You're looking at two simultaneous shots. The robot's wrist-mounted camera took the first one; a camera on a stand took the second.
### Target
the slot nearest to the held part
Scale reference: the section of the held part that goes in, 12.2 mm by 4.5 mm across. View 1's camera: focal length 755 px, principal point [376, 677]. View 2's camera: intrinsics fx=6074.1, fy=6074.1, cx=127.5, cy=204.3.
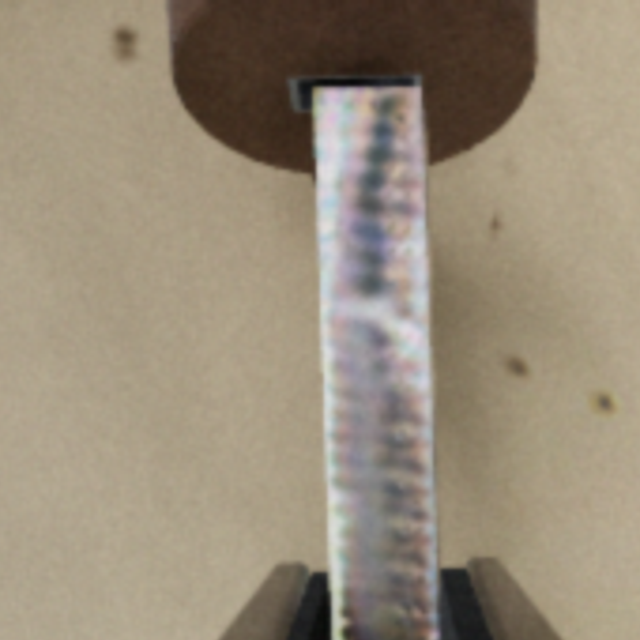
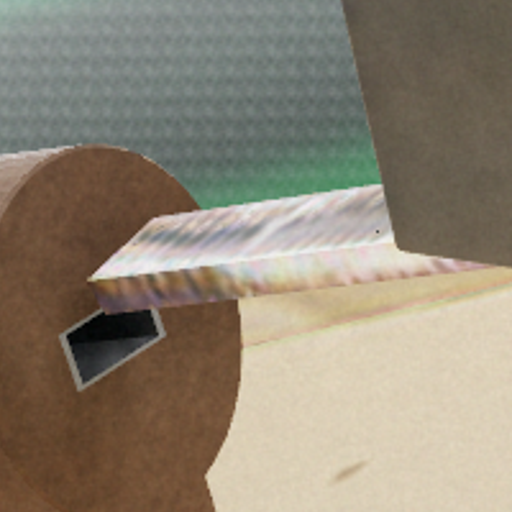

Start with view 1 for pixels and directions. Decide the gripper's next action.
Twist the held part 12 degrees clockwise, as seen from its rear end. Move the held part 2 mm left and 7 mm away from the camera. Then push it straight in.
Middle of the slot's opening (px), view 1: [355, 93]
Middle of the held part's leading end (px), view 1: [370, 92]
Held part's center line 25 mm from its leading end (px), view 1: [376, 330]
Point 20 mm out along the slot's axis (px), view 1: [361, 273]
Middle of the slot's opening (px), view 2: [112, 335]
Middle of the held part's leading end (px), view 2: [125, 266]
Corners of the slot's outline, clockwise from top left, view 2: [65, 335], [142, 286], [159, 335], [83, 384]
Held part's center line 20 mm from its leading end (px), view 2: [256, 249]
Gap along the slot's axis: 4 mm
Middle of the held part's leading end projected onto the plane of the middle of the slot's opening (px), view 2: [101, 269]
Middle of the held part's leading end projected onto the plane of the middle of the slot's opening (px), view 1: [369, 54]
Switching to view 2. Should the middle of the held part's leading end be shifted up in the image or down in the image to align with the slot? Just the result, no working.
Down
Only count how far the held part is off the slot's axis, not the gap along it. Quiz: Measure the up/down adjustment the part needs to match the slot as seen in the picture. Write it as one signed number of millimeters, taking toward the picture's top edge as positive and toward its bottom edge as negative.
-7 mm
